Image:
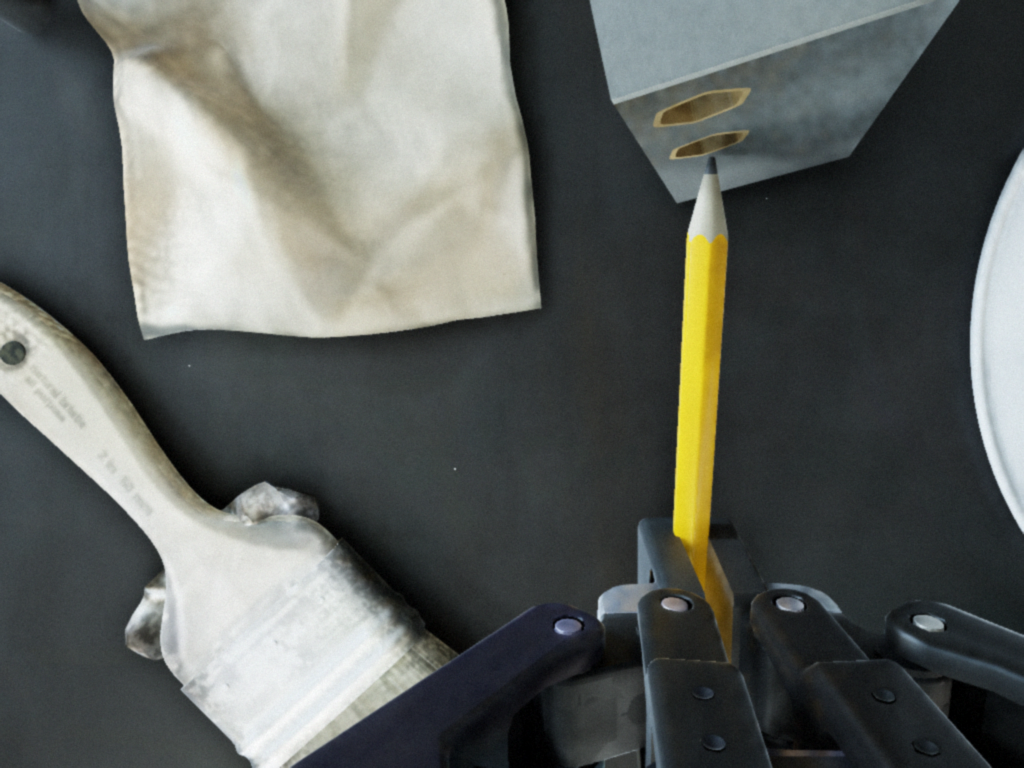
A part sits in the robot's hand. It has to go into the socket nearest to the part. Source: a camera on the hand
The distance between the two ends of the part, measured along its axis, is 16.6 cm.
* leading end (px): [711, 156]
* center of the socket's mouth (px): [708, 145]
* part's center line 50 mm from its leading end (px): [697, 416]
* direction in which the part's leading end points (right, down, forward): [-0.03, -0.95, -0.32]
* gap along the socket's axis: 2.1 mm
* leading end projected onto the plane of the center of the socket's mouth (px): [709, 144]
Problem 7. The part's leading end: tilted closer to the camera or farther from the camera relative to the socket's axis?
closer
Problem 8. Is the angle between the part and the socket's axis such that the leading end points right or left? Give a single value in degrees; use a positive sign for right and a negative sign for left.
15.0
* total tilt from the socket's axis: 19.5°
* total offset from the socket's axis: 0.2 mm
